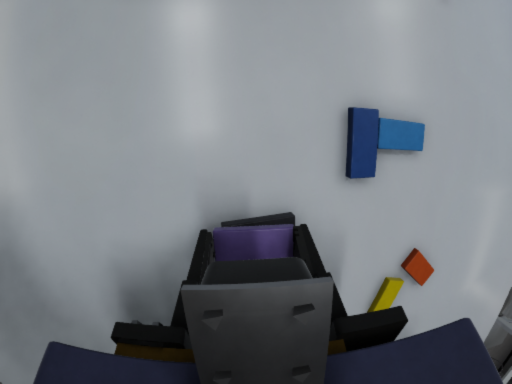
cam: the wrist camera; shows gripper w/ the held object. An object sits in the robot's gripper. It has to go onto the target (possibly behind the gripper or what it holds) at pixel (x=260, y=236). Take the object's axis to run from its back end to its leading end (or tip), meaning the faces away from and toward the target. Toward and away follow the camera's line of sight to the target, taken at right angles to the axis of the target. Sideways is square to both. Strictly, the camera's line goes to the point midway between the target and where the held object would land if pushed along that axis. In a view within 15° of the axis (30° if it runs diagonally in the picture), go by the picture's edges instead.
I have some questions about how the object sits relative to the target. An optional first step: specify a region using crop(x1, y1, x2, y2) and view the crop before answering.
crop(170, 160, 320, 310)
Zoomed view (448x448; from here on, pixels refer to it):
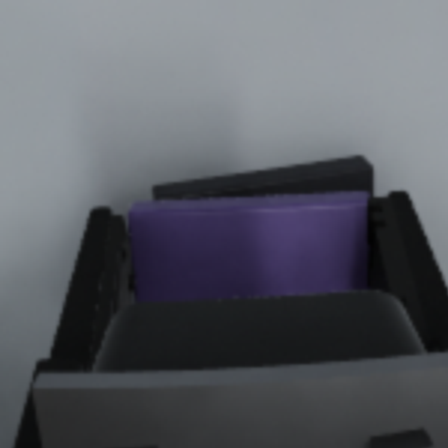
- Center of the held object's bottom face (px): (251, 245)
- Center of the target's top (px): (270, 228)
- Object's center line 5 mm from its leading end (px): (252, 256)
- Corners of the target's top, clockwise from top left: (151, 197), (375, 163), (377, 254), (164, 290)
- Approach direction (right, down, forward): [-0.21, -0.27, 0.94]
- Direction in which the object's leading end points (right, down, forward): [-0.03, -0.19, 0.98]
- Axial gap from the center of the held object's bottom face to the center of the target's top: 7.0 mm
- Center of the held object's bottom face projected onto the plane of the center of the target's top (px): (244, 229)
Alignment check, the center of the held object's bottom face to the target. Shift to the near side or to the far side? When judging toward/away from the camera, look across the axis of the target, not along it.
Far side
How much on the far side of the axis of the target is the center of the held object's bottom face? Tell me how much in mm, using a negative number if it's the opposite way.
-2.1
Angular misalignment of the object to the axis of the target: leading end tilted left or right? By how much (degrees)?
Right, 7°
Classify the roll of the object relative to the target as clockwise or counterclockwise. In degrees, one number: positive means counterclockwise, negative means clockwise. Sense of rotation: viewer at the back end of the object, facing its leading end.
-3
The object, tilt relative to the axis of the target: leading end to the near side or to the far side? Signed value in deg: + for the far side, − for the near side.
+9
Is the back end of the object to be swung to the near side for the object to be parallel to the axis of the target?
No
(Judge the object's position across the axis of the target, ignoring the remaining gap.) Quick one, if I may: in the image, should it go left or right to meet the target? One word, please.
right
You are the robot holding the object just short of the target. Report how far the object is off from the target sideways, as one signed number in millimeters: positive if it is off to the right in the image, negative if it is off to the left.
-4.6 mm
